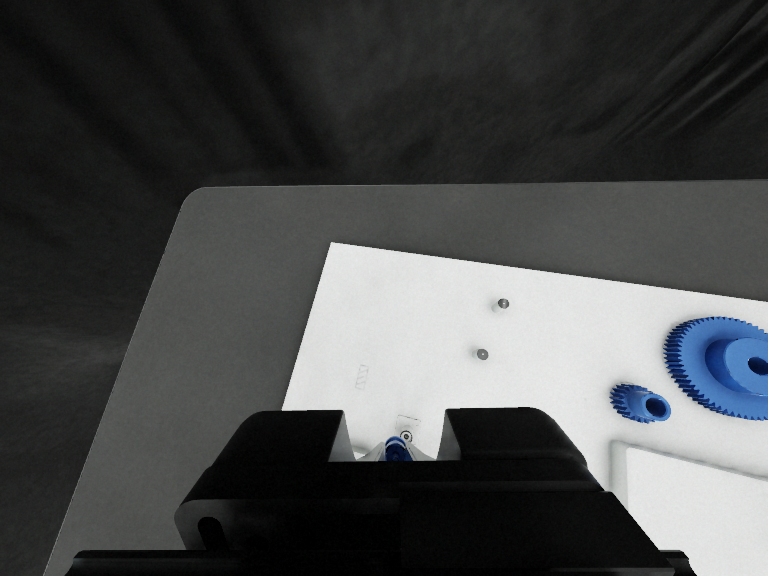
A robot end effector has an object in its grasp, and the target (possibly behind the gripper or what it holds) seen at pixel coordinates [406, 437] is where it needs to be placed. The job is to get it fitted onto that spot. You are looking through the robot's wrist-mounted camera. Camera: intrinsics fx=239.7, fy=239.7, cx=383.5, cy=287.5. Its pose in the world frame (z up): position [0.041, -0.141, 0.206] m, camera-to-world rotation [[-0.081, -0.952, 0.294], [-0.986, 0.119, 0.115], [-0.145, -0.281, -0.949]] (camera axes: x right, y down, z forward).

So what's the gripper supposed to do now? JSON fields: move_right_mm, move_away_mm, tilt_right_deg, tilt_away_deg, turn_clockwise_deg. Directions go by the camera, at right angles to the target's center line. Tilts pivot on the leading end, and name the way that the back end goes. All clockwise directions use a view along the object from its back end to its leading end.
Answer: {"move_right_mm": 5.0, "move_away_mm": -4.0, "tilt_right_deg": -5, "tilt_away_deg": 5, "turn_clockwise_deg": 0}
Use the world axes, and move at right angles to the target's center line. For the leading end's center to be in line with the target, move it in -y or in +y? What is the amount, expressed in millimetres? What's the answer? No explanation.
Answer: -y, 6.1 mm
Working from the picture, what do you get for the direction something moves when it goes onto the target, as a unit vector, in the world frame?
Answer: [0.00, 0.00, -1.00]
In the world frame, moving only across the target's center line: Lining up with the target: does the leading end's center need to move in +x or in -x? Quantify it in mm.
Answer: +x, 2.0 mm
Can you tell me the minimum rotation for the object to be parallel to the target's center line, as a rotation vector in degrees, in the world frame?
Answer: [-7, -2, 0]
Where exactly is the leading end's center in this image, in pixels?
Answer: [395, 449]
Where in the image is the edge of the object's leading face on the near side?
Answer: [398, 436]
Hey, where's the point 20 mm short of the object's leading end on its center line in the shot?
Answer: [395, 460]
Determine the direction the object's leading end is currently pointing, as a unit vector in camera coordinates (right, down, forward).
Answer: [0.04, 0.33, 0.94]
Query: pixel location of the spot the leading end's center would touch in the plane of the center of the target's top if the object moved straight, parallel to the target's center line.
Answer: [397, 441]
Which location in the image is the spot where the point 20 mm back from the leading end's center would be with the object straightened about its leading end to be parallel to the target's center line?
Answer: [391, 462]
